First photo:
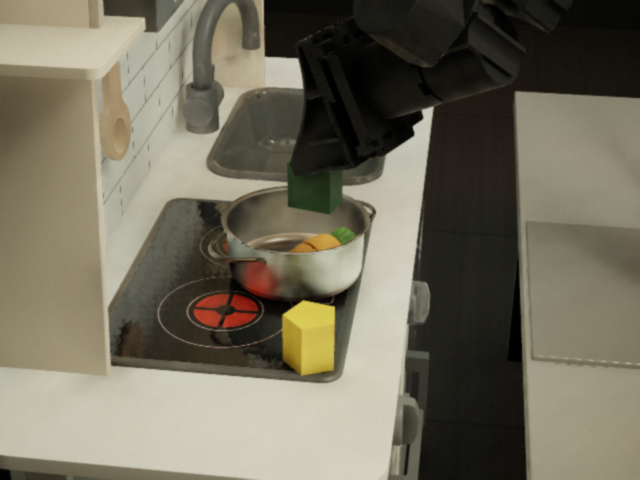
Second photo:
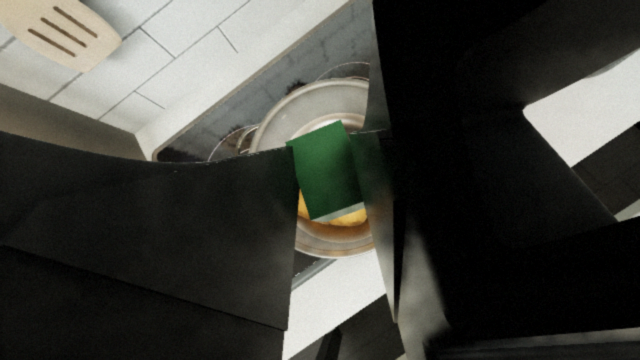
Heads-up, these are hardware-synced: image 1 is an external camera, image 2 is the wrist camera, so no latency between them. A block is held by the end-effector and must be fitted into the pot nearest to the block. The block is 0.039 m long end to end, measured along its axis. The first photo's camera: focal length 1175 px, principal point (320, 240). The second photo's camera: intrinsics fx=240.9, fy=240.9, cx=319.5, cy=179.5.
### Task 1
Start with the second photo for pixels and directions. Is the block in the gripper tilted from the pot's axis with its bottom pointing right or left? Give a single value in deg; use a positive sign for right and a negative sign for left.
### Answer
0

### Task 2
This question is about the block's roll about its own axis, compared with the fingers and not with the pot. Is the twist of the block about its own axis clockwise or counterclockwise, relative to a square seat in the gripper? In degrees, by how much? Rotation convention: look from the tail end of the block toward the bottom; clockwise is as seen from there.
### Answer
Counterclockwise, 11°

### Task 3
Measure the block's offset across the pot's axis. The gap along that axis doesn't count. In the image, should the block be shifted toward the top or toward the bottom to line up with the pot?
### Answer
Toward the top

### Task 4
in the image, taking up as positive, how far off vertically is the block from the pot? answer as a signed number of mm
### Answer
-16.7 mm

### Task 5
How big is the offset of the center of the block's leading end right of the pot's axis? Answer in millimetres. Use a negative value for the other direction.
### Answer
5.3

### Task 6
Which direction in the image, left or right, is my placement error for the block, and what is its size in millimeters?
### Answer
Right, 5.3 mm

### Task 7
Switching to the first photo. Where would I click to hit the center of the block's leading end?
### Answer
(315, 203)

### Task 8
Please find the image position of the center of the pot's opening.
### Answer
(295, 217)

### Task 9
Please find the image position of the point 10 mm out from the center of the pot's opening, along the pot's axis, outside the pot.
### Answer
(295, 206)

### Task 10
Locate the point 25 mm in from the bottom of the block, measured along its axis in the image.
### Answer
(315, 175)

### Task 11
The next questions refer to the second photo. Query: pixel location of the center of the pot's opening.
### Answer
(332, 162)

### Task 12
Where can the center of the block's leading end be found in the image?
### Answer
(337, 183)

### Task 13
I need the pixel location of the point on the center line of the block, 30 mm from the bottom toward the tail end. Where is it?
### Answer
(329, 173)

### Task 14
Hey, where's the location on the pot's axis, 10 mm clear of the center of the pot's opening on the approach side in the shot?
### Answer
(329, 159)

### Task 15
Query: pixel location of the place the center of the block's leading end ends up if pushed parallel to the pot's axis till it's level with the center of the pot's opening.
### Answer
(340, 187)

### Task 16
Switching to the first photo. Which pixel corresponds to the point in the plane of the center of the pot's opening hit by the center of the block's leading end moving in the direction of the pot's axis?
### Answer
(315, 221)
